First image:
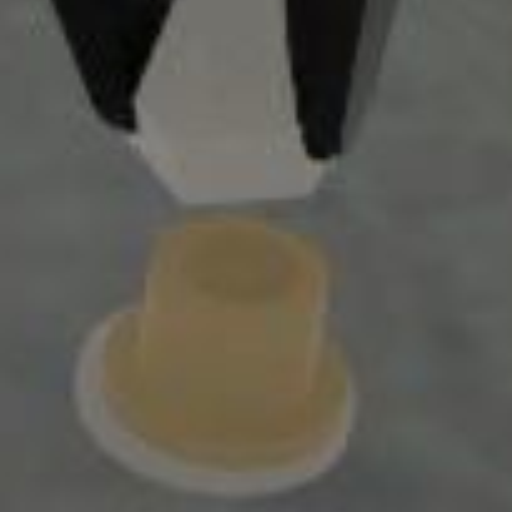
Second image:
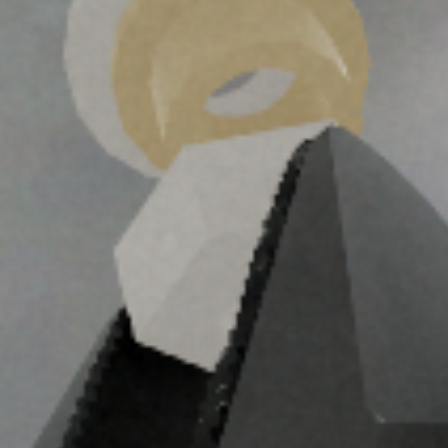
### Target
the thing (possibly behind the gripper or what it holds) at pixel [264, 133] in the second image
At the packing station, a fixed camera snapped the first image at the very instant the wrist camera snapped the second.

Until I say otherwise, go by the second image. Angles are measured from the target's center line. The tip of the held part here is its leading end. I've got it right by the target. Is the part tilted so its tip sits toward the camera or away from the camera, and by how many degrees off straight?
Tip toward the camera, 19°
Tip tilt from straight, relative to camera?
19° toward the camera.
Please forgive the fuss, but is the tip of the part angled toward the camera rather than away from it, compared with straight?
Yes
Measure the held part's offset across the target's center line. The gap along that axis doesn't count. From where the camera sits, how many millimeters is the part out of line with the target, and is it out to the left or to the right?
1.6 mm, to the left
